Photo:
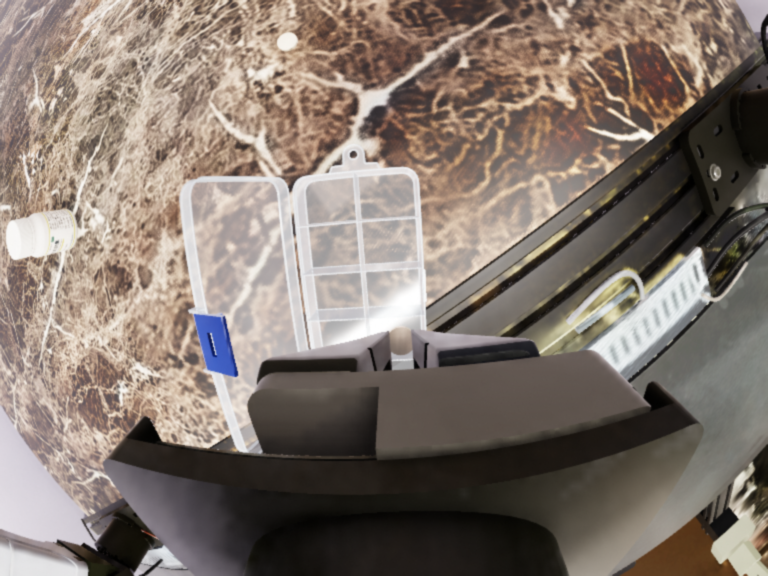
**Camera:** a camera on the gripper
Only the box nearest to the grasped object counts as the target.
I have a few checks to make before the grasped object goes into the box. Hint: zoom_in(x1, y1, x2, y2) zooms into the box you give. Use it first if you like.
zoom_in(320, 240, 460, 380)
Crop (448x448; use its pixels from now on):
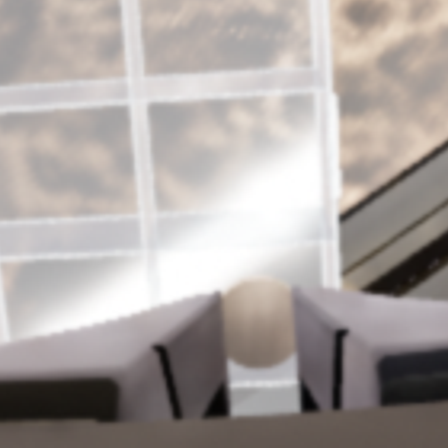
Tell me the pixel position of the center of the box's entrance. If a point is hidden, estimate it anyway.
(234, 172)
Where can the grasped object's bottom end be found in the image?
(258, 316)
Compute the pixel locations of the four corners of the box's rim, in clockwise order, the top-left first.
(133, 103), (326, 91), (332, 238), (146, 249)
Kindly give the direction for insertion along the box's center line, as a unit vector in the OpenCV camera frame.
[0.03, -0.25, 0.97]
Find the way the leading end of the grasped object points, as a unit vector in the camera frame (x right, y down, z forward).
[0.01, -0.13, 0.99]
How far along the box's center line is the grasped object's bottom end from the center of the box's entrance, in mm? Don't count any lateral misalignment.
34.0 mm
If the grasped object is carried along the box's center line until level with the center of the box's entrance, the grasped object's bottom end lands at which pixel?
(254, 233)
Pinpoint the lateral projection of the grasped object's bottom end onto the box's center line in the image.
(233, 243)
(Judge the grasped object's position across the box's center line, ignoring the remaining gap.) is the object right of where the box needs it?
yes
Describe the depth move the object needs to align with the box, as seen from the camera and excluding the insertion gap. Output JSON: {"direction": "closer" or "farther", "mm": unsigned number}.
{"direction": "closer", "mm": 10.2}
